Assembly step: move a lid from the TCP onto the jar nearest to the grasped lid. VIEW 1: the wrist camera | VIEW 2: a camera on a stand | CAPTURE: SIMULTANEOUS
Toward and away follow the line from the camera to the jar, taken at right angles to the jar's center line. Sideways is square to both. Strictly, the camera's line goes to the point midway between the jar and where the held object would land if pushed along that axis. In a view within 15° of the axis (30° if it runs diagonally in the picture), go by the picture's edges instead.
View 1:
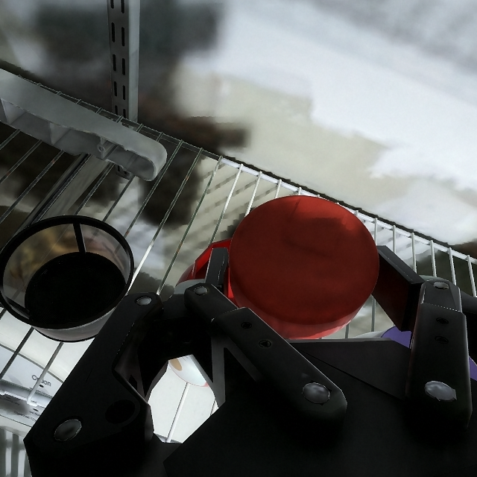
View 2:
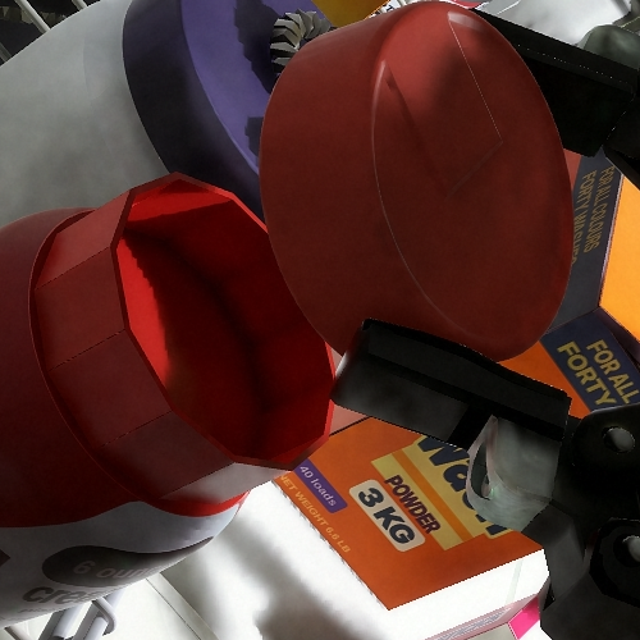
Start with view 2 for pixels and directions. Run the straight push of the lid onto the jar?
No. Tilt the lid's back end 11° up in the image and 12° farther from the camera, pivoting on its leading end. Shift the lid 5.2 mm down in the image and 18.5 mm closer to the camera. Then guide it straight on.
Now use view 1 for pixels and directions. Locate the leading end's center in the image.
[296, 274]
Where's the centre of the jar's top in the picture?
[245, 281]
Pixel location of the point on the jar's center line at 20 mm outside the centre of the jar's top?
[255, 264]
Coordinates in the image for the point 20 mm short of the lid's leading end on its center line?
[302, 253]
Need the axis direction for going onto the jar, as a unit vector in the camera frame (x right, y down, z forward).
[-0.25, 0.53, 0.81]
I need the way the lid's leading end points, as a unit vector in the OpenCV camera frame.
[0.03, 0.52, 0.85]
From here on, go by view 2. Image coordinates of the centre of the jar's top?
[235, 318]
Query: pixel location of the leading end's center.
[381, 206]
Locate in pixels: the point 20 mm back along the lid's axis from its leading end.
[469, 182]
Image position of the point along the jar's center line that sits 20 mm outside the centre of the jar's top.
[321, 272]
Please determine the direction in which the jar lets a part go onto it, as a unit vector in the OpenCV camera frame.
[-0.82, 0.38, 0.43]
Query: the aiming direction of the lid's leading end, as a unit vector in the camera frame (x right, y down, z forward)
[-0.80, 0.14, 0.58]
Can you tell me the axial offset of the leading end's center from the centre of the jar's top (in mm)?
27.0 mm
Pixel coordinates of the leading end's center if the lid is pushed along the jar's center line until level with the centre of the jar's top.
[268, 267]
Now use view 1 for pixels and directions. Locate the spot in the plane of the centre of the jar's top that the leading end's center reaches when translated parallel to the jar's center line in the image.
[277, 296]
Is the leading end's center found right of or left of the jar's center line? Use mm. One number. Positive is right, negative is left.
18.5
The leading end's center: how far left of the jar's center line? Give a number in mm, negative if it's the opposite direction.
-18.5
